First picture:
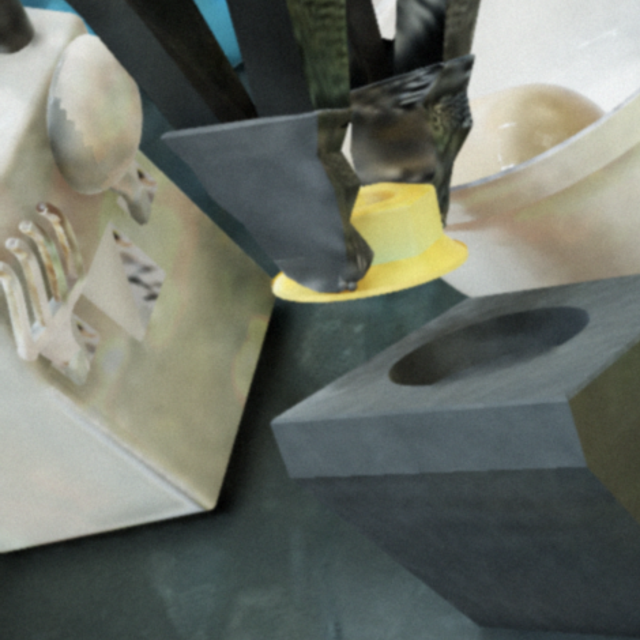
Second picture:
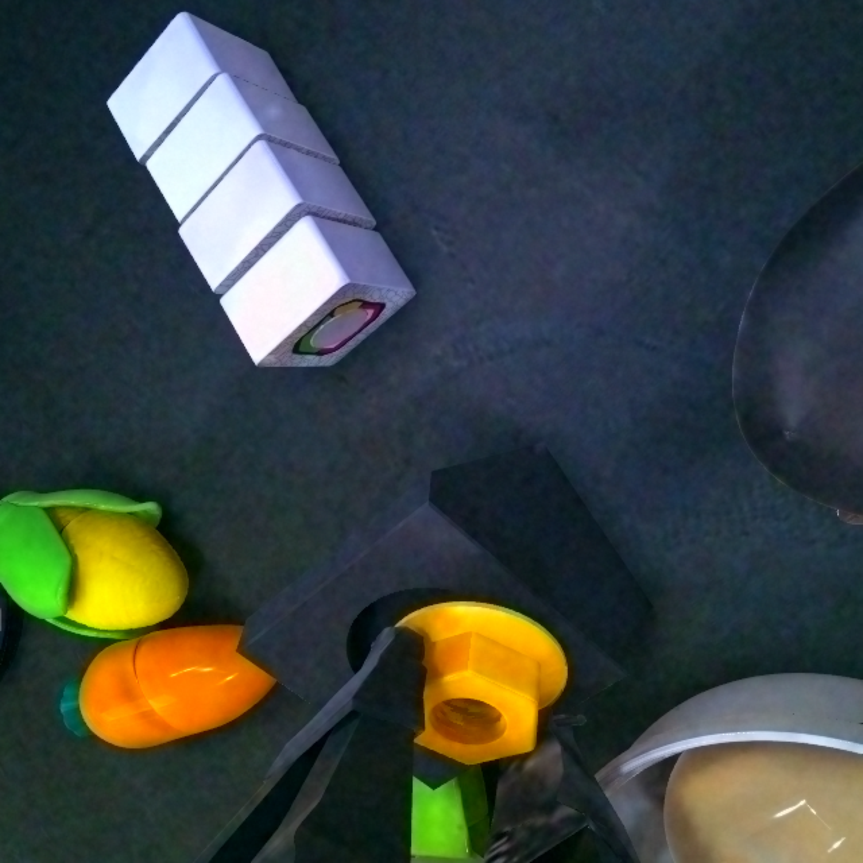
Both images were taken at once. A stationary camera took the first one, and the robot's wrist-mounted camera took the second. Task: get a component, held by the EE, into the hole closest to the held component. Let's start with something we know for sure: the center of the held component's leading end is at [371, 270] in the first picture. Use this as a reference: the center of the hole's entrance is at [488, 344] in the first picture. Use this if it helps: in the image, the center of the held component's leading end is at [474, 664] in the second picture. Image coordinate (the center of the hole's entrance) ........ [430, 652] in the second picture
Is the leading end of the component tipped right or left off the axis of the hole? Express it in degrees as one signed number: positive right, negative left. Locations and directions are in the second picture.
5
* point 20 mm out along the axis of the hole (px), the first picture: [455, 234]

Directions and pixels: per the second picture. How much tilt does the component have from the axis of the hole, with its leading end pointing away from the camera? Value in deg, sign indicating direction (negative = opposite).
-6
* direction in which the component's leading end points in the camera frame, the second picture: [0.13, -0.59, 0.79]
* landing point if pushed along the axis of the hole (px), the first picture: [401, 361]
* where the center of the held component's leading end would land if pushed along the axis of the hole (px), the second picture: [475, 602]

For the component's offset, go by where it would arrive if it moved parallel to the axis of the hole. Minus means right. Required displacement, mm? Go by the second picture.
8.9 mm
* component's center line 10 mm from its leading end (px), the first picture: [359, 214]
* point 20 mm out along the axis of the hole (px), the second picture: [425, 728]
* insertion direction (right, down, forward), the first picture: [0.28, 0.92, 0.28]
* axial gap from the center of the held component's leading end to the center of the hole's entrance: 17.1 mm
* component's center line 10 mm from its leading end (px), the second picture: [469, 709]

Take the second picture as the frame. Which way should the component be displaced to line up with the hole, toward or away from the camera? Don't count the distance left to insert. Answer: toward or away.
away
